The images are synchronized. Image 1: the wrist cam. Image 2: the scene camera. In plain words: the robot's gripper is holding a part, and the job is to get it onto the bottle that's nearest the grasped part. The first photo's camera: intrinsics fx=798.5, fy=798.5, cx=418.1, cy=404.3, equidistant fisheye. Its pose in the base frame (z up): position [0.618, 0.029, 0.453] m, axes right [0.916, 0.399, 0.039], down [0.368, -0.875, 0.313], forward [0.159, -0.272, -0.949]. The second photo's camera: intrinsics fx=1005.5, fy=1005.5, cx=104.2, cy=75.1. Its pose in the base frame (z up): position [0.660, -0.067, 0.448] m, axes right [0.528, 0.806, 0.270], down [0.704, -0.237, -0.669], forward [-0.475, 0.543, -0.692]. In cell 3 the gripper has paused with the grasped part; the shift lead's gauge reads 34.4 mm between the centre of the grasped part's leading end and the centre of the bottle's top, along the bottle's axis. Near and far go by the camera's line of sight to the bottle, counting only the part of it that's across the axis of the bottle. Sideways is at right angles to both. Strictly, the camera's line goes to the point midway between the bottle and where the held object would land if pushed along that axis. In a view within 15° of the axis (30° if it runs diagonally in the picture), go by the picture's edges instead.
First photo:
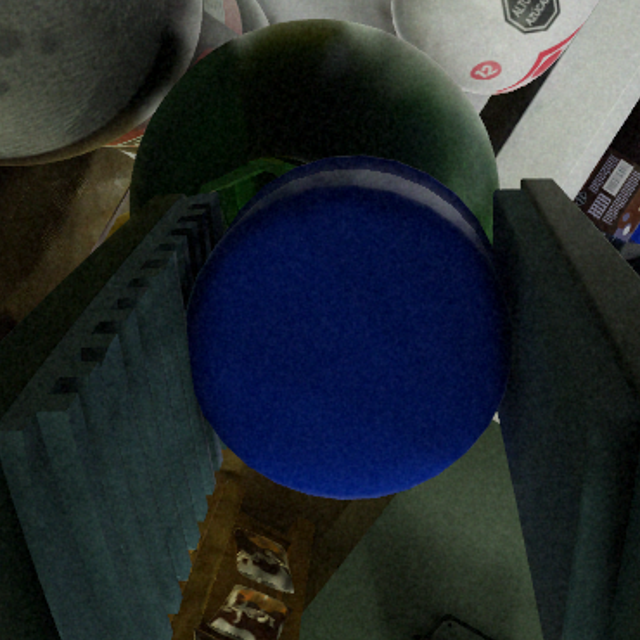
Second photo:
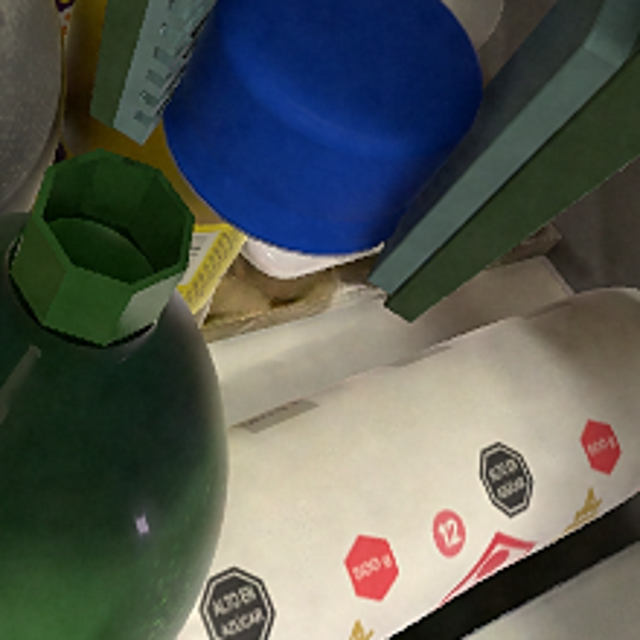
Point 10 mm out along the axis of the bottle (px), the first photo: [250, 252]
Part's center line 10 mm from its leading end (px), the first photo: [350, 329]
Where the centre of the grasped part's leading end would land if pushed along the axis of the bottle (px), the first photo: [364, 258]
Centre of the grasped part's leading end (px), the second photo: [292, 138]
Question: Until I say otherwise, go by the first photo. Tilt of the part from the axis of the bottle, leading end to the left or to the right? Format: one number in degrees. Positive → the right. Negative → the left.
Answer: +1
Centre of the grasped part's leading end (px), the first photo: [355, 301]
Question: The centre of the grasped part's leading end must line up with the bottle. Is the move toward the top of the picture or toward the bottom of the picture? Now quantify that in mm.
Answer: Up, 3 mm
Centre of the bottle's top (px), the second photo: [115, 217]
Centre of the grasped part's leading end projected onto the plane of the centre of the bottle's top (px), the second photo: [194, 291]
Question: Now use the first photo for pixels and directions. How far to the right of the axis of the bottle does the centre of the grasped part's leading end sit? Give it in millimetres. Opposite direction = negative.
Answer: +15
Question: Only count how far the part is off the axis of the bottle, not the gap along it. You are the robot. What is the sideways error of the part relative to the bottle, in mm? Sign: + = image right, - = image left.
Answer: +15 mm
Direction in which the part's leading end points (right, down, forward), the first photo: [-0.03, -0.39, 0.92]
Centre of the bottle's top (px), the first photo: [261, 243]
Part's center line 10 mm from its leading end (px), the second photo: [325, 84]
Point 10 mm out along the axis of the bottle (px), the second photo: [135, 176]
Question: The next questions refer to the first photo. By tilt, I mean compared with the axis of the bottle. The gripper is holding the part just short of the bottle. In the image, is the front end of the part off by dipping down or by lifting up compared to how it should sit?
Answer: up
